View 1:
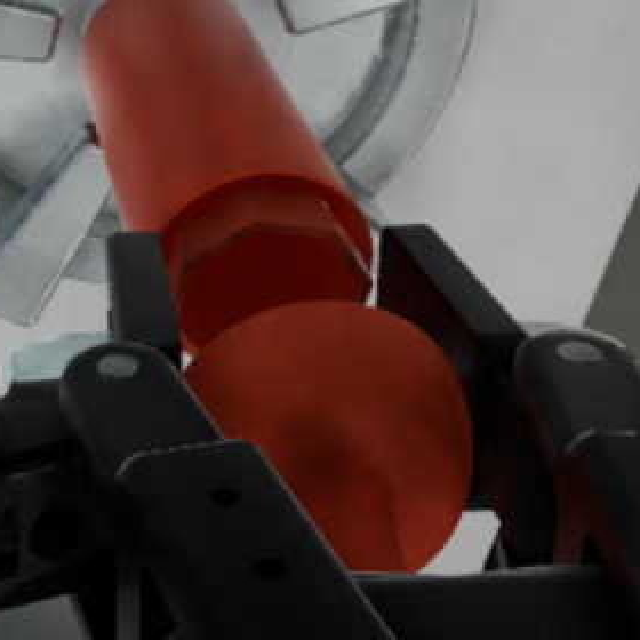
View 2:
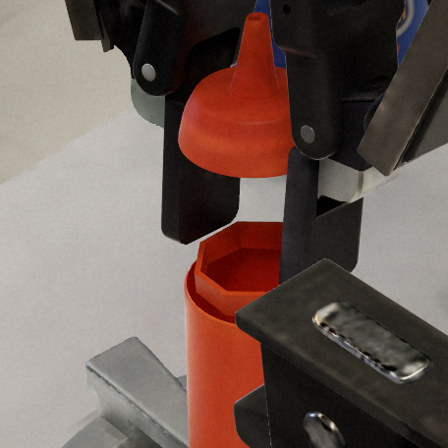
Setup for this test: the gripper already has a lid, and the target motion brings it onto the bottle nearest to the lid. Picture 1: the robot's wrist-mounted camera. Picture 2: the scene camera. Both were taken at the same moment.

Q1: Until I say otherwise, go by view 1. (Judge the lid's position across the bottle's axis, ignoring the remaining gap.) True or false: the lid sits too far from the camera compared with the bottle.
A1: False

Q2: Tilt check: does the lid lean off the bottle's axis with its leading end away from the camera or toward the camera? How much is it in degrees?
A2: 8 degrees away

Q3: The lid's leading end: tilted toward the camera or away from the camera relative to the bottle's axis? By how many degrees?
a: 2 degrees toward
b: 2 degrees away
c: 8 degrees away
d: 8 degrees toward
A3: c
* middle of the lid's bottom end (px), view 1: (311, 430)
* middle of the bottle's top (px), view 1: (270, 305)
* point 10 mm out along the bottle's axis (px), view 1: (285, 353)
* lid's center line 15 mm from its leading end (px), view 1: (340, 520)
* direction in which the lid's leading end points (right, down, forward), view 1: [-0.03, -0.38, 0.92]
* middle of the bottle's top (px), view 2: (254, 258)
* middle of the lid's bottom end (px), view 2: (254, 140)
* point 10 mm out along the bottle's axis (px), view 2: (251, 225)
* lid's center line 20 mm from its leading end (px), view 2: (252, 64)
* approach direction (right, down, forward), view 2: [0.07, 0.77, 0.64]
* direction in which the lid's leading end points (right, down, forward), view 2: [0.02, 0.84, 0.54]
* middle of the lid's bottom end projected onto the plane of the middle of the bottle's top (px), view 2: (264, 241)
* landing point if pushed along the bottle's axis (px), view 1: (258, 272)

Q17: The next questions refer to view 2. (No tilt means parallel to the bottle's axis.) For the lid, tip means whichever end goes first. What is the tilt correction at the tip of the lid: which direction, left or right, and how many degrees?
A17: Right, 3°

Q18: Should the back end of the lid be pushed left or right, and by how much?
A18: Left, 3°

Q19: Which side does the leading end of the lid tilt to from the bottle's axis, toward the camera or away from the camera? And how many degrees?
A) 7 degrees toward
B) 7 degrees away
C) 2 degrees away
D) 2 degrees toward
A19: A

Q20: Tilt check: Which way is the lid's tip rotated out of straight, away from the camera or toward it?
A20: The tip is rotated 7° toward the camera.
